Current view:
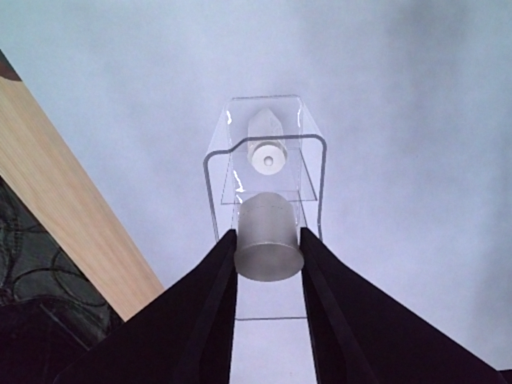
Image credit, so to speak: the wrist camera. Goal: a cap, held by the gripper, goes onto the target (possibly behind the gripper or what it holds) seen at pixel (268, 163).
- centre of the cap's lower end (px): (266, 211)
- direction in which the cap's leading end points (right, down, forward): [0.00, -0.70, 0.72]
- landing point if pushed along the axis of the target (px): (264, 163)
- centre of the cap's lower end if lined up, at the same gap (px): (272, 211)
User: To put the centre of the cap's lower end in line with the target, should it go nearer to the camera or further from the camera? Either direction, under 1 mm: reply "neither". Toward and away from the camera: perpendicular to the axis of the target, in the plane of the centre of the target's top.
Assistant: neither
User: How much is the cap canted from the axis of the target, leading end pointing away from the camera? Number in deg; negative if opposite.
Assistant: -12
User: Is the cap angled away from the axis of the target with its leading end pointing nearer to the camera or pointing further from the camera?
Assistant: nearer
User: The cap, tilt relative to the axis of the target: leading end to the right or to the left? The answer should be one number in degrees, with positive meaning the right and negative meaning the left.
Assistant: 1
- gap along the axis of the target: 46.9 mm
